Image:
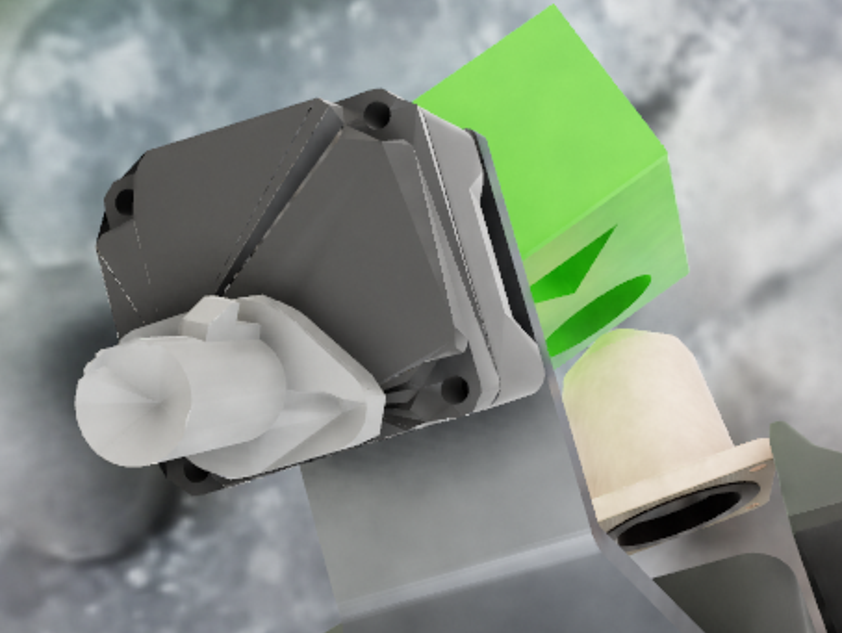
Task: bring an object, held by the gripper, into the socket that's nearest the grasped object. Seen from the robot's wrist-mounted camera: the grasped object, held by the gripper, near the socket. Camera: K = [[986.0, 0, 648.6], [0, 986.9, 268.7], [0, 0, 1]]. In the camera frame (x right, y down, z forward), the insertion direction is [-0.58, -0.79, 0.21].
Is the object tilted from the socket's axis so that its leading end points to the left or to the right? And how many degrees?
right, 14°

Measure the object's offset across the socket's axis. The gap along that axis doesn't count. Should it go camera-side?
No.

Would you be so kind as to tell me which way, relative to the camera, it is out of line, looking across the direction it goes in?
Toward the camera

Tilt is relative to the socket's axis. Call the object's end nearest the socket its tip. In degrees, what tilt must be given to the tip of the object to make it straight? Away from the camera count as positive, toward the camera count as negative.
-13°

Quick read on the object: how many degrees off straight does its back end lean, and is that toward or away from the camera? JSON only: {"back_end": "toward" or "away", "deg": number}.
{"back_end": "toward", "deg": 13}
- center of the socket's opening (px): (595, 317)
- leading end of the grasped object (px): (613, 338)
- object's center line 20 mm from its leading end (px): (642, 420)
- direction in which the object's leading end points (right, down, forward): [-0.33, -0.84, 0.42]
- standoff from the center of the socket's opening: 8.2 mm
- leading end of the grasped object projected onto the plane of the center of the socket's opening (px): (592, 309)
